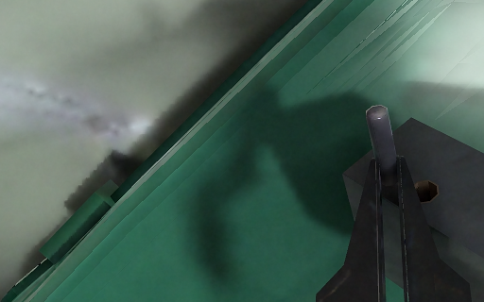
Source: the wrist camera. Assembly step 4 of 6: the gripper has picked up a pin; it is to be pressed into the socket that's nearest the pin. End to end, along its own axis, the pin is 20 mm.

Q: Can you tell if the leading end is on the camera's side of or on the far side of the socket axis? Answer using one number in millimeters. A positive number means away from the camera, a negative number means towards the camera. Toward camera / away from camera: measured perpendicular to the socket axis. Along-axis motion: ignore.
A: 1.6
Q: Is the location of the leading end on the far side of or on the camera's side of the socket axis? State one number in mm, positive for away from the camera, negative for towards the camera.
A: 1.6
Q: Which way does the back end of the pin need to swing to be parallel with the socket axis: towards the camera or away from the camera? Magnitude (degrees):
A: 0°
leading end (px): (390, 178)
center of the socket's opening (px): (423, 191)
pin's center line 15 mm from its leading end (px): (379, 129)
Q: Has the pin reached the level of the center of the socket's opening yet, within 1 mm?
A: no
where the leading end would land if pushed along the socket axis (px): (392, 192)
